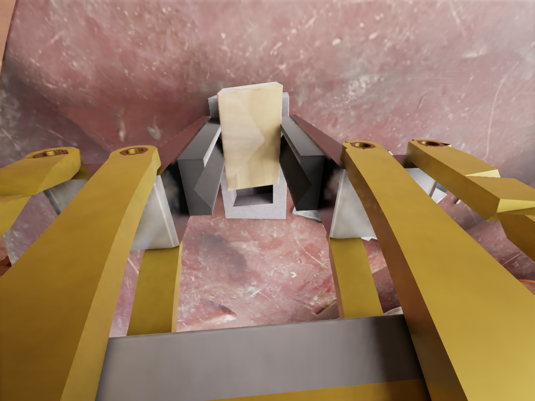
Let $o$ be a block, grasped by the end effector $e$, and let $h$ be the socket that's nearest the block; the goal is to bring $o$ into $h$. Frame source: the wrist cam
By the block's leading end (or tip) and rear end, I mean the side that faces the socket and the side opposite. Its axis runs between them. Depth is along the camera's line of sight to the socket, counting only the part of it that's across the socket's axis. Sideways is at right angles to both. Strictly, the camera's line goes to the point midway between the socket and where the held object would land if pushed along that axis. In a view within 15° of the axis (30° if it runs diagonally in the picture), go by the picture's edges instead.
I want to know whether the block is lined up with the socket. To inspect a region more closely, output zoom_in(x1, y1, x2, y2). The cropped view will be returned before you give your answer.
zoom_in(90, 0, 420, 330)
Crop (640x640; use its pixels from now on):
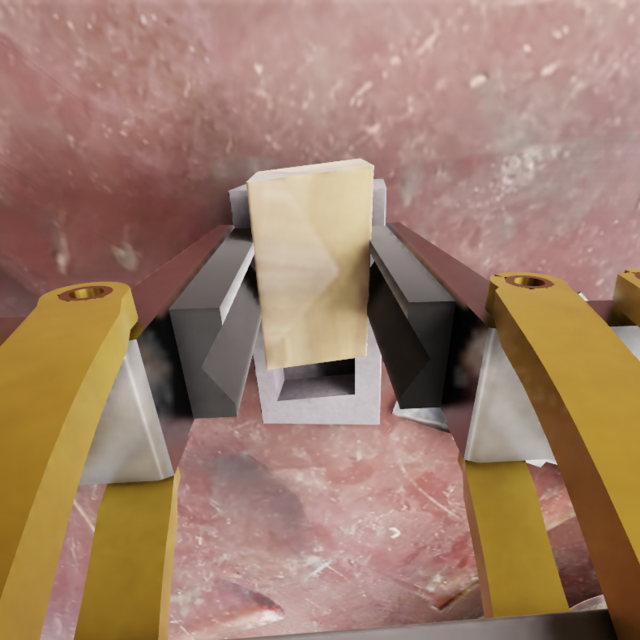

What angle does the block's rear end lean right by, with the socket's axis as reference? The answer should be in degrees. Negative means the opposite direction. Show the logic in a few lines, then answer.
Leading end at (312, 253)
20 mm back along its center line: (313, 270)
If it were straight, that would be at (303, 270)
The difference has a component of 9.3 px right
At about 3.61 px/mm, that's 9.3 / 3.61 = 2.6 mm
Its rear end leans asin(2.6 / 20) = 7° that way, so its leading end points left
So: 7

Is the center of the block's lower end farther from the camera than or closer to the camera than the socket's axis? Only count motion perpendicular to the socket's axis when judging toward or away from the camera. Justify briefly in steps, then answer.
Leading end at (312, 253), socket at (311, 338)
Gap along the axis ≈ 2.7 mm
Pushed straight in, it lands at (313, 251)
Its miss has a component of 81.9 px closer to the camera
Scale that way ≈ 2.75 px/mm
Offset = 81.9 / 2.75 = 29.8 mm
So: closer

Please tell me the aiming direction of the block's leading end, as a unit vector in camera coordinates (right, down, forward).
[-0.08, -0.53, 0.85]

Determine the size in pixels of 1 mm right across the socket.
2.7

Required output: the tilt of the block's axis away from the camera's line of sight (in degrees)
14
